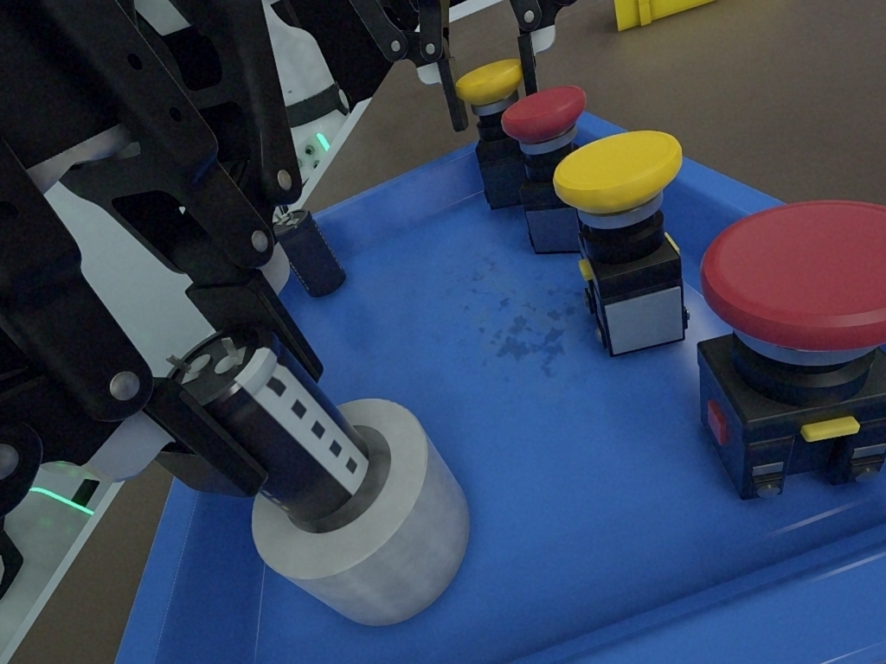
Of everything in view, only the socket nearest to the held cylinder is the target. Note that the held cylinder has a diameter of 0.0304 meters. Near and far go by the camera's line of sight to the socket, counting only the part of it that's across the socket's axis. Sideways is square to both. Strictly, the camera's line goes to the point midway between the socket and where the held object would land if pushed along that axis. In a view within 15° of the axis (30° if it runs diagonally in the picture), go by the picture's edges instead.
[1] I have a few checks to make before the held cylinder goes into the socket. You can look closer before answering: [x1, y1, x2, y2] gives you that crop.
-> [160, 270, 470, 580]
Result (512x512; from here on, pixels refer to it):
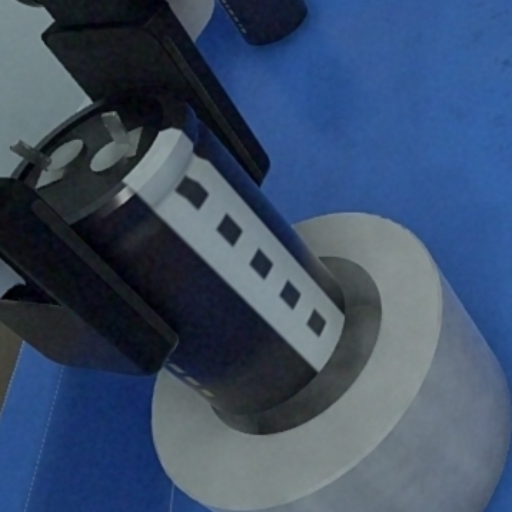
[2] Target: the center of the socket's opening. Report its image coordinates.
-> (292, 337)
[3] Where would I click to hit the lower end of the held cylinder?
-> (274, 336)
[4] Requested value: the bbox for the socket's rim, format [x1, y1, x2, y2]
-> [205, 256, 381, 434]
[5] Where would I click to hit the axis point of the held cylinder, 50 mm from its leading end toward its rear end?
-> (96, 164)
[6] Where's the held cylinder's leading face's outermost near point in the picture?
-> (316, 381)
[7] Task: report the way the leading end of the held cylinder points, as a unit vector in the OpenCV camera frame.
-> [0.35, 0.70, 0.62]
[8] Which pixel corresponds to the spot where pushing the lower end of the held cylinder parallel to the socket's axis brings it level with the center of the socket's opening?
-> (275, 338)
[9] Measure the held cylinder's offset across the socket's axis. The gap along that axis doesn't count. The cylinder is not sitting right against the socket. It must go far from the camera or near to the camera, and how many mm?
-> Near to the camera, by 3 mm.
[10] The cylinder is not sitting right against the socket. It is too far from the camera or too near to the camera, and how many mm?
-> Too far from the camera, by 3 mm.
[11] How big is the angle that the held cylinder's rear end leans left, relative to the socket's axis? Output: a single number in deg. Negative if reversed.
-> +1
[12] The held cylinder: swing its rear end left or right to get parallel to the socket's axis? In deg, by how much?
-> Right, 1 degree
